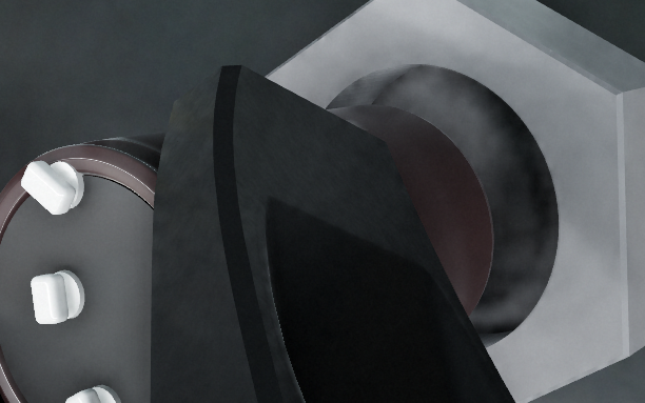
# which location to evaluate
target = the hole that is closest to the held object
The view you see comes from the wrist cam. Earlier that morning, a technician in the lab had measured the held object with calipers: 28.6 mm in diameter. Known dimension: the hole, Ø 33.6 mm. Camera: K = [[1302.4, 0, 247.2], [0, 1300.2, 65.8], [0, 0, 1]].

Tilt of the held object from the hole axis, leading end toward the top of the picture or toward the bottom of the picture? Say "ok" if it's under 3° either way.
ok
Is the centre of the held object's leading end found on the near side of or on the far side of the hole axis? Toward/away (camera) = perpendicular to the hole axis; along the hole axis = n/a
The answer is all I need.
far side
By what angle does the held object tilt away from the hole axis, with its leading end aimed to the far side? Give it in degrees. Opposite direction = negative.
1
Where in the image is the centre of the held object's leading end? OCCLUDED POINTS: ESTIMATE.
(383, 227)
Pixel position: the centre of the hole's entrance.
(419, 210)
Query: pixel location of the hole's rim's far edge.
(305, 247)
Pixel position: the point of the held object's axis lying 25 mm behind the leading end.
(258, 264)
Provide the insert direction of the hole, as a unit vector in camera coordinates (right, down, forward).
[0.59, -0.07, 0.80]
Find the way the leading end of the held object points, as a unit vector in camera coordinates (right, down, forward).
[0.58, -0.04, 0.81]
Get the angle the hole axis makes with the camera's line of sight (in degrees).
31°
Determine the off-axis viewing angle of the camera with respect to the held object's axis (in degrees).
31°
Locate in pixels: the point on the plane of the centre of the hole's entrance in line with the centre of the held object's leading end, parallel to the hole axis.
(391, 225)
